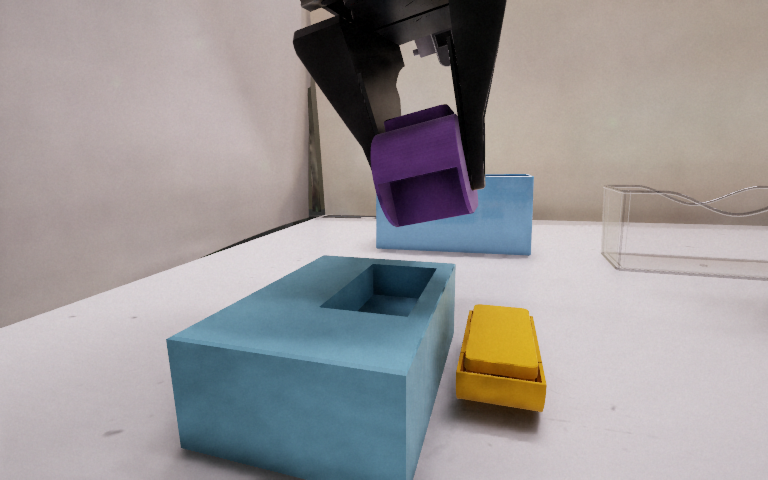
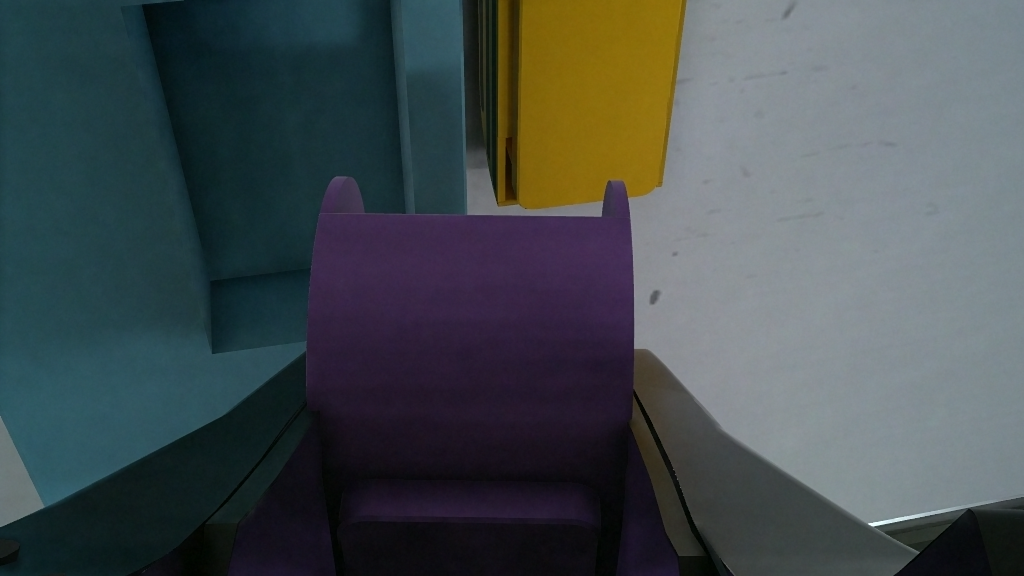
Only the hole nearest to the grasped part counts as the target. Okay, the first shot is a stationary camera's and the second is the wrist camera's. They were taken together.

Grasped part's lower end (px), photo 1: [439, 216]
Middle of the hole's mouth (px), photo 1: [386, 284]
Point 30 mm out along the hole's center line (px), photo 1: [385, 220]
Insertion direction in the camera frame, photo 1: [0.01, 0.98, 0.20]
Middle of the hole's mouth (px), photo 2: [294, 189]
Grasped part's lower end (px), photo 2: [484, 306]
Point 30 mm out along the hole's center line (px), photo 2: [308, 333]
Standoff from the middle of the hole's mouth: 32.4 mm
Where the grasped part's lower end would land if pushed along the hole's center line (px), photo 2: [446, 155]
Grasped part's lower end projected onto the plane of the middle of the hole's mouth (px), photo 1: [438, 286]
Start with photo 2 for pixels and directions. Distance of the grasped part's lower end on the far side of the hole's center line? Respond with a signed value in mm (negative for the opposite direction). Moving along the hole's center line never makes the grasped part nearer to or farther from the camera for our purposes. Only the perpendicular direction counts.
-1.9
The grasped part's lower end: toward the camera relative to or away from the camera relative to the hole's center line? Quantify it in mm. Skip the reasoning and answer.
Toward, 1.9 mm
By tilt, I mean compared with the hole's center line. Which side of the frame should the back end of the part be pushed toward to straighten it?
Right
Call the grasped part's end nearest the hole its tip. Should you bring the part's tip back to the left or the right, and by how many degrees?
The left, 12°
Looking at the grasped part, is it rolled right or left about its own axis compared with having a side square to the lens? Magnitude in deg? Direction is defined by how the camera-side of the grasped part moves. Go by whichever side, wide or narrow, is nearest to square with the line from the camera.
Left, 3 degrees
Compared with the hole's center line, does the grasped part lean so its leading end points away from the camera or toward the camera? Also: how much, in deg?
Away, 2 degrees
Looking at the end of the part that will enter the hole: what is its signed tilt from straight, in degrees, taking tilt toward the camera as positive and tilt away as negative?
-2°
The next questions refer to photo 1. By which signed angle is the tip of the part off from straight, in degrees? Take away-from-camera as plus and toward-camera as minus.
-4°
